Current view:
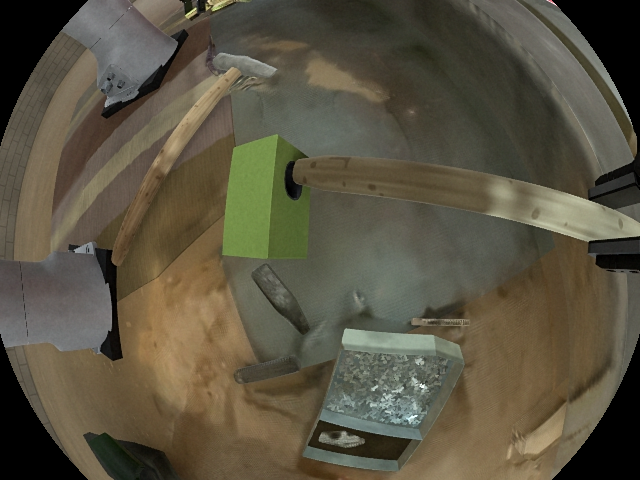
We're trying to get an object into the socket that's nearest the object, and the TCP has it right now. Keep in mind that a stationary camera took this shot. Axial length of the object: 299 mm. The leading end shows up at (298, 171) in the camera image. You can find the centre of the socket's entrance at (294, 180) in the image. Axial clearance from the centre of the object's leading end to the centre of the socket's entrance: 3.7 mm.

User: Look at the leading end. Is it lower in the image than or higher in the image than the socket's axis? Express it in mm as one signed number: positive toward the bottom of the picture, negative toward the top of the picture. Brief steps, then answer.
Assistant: Leading end at (298, 171), socket at (294, 180)
Gap along the axis ≈ 3.7 mm
Pushed straight in, it lands at (293, 172)
Its miss has a component of 8.1 px toward the top of the picture
Scale that way ≈ 1.56 px/mm
Offset = 8.1 / 1.56 = 5.2 mm
Answer: -5.2
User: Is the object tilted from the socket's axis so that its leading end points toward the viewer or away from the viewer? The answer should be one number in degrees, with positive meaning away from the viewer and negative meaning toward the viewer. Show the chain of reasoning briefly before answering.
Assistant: If it were straight, the object would be seen about 59° from end-on
It's seen about 56° from end-on
Its tail end leans 59 - 56 = 3° toward the viewer, so its leading end points away from the viewer
Answer: 3
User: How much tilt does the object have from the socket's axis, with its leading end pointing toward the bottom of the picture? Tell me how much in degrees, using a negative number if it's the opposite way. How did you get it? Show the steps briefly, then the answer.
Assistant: Leading end at (298, 171)
50 mm back along its center line: (377, 176)
If it were straight, that would be at (378, 162)
The difference has a component of 13.8 px toward the bottom of the picture
At about 1.85 px/mm, that's 13.8 / 1.85 = 7.5 mm
Its tail end leans asin(7.5 / 50) = 9° that way, so its leading end points toward the top of the picture
Answer: -9
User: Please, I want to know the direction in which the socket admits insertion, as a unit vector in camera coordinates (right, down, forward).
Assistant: [-0.90, -0.02, 0.45]
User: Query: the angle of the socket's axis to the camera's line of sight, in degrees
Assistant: 58
